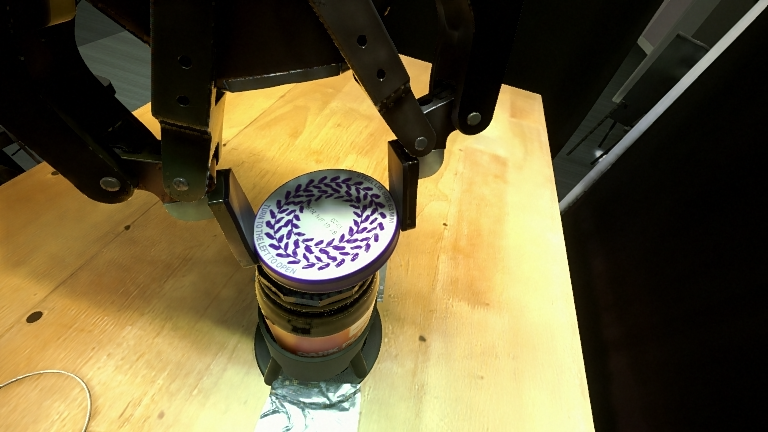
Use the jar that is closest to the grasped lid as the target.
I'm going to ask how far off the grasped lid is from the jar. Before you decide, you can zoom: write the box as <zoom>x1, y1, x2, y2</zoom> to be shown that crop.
<zoom>210, 120, 460, 370</zoom>
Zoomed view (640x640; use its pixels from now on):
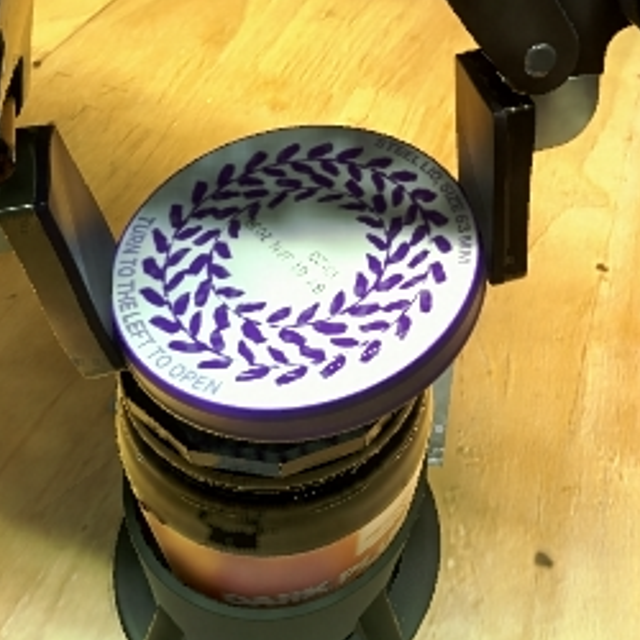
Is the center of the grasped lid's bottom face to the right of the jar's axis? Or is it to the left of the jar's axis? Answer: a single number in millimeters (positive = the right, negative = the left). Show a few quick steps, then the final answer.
Bottom at [305, 272], jar at [277, 315]
Gap along the axis ≈ 13.9 mm
Pushed straight on, it lands at [305, 314]
Its miss has a component of 28.3 px to the right
Scale that way ≈ 5.21 px/mm
Offset = 28.3 / 5.21 = 5.4 mm
Final answer: 5.4
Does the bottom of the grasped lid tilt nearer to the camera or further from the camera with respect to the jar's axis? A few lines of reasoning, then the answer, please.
If it were straight, the grasped lid would be seen about 37° from end-on
It's seen about 39° from end-on
Its top leans 39 - 37 = 2° further from the camera, so its bottom points nearer to the camera
Final answer: nearer
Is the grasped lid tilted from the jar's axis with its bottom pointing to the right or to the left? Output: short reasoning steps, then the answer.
Bottom at [305, 272]
10 mm back along its center line: [295, 237]
If it were straight, that would be at [305, 237]
The difference has a component of 9.6 px to the left
At about 5.93 px/mm, that's 9.6 / 5.93 = 1.6 mm
Its top leans asin(1.6 / 10) = 9° that way, so its bottom points to the right
Final answer: right
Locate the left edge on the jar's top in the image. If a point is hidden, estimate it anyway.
[112, 323]
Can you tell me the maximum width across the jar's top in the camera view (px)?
312
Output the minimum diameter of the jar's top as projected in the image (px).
255
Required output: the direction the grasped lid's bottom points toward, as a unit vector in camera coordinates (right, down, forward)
[0.02, 0.64, 0.77]
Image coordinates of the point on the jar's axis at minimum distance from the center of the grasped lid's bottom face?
[274, 273]
